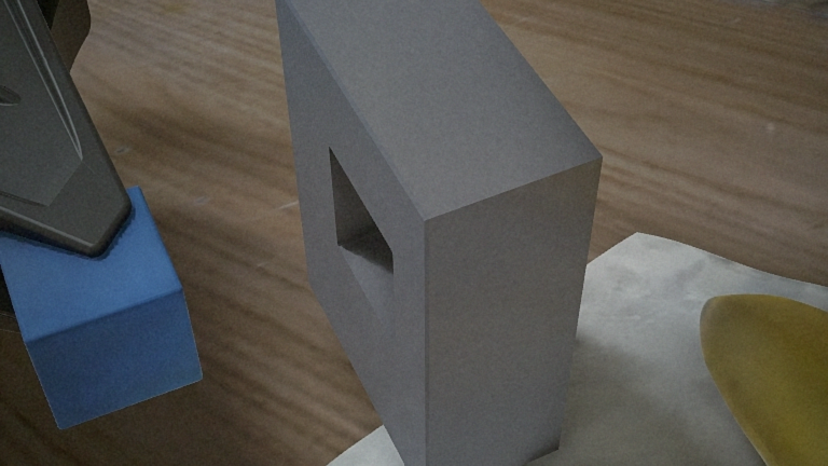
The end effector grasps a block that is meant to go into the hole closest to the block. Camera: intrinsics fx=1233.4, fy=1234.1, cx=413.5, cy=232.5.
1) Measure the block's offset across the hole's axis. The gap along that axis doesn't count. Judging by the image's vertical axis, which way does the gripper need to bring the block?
Down
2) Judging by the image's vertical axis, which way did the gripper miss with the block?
Up
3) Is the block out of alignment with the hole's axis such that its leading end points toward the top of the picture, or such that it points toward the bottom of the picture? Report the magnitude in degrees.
down, 1 degree
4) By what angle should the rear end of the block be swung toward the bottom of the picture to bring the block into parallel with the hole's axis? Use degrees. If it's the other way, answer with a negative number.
1
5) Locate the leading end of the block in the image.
(172, 282)
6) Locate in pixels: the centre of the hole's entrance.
(362, 248)
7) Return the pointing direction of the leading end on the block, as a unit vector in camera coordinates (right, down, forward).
[0.91, -0.31, 0.27]
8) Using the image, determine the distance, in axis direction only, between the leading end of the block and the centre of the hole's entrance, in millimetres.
34 mm
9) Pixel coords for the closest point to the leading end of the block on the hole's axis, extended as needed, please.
(182, 313)
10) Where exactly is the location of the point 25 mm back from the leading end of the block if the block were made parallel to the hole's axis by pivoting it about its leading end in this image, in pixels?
(29, 332)
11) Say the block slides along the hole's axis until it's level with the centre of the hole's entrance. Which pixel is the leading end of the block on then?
(353, 218)
